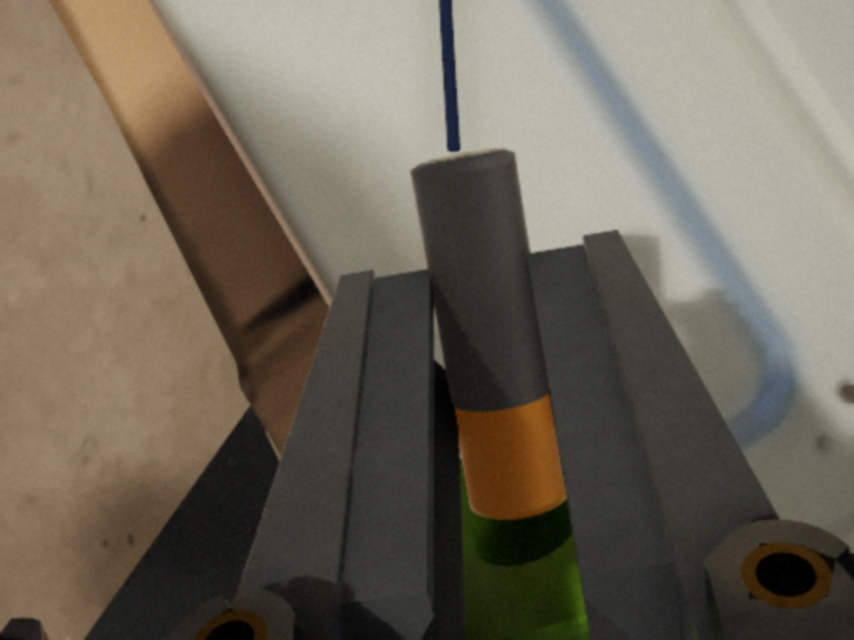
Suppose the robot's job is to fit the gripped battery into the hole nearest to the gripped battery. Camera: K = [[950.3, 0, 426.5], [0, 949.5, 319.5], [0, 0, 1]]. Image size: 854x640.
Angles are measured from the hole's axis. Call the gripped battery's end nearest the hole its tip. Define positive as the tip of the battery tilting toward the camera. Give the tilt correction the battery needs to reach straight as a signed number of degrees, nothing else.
-13
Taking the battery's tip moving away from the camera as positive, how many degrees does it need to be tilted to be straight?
13°
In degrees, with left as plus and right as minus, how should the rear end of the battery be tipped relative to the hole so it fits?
+14°
